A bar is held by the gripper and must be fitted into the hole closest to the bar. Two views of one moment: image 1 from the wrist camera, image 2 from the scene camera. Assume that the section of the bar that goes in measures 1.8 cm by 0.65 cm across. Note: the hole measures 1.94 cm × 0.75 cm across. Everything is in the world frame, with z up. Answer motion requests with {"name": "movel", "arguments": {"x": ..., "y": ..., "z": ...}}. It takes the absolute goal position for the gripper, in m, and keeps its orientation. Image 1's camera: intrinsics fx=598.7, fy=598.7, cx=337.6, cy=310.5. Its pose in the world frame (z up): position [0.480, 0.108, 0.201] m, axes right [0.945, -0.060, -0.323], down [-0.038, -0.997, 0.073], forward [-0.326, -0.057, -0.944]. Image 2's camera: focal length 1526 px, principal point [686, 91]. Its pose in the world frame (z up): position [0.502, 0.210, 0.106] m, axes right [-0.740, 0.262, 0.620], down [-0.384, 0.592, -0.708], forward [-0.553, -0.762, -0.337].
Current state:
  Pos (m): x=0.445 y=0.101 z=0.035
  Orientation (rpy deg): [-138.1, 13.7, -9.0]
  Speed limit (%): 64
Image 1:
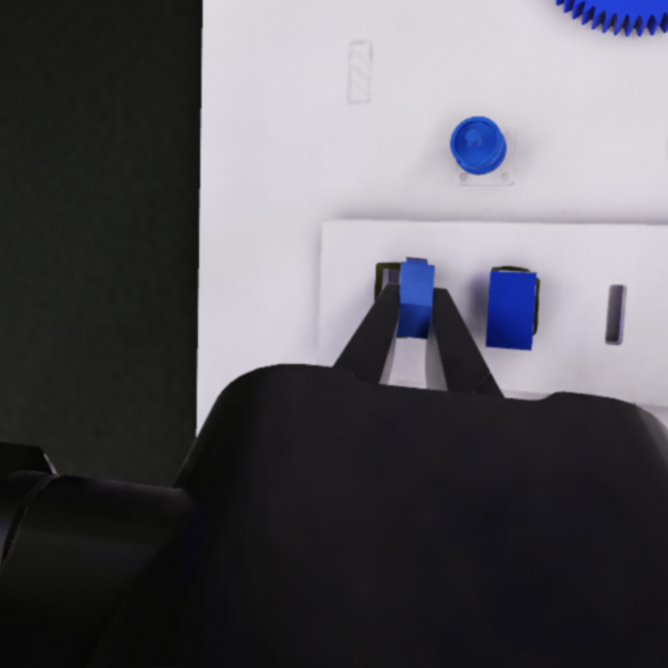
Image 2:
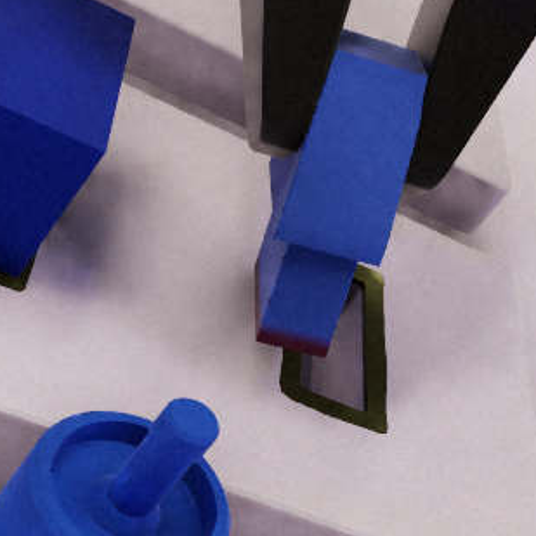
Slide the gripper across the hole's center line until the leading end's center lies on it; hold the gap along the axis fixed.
{"name": "movel", "arguments": {"x": 0.437, "y": 0.097, "z": 0.035}}

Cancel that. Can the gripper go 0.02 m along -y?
{"name": "movel", "arguments": {"x": 0.445, "y": 0.081, "z": 0.035}}
